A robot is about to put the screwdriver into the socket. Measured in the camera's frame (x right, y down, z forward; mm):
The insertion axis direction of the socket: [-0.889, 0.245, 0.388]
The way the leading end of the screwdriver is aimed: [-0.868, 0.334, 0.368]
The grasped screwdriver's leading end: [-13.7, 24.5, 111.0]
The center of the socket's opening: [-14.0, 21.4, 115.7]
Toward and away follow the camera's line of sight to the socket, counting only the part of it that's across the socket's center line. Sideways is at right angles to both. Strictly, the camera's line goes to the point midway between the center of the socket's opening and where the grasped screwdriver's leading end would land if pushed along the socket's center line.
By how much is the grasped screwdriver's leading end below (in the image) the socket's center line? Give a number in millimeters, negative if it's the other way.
4

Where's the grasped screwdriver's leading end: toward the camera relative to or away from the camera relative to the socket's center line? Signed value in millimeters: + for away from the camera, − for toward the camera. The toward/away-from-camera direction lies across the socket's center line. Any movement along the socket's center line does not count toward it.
-4

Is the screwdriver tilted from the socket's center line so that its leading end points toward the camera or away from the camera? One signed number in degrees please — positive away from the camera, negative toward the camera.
-0.1

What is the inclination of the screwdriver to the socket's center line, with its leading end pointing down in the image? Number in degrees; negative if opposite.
5.4
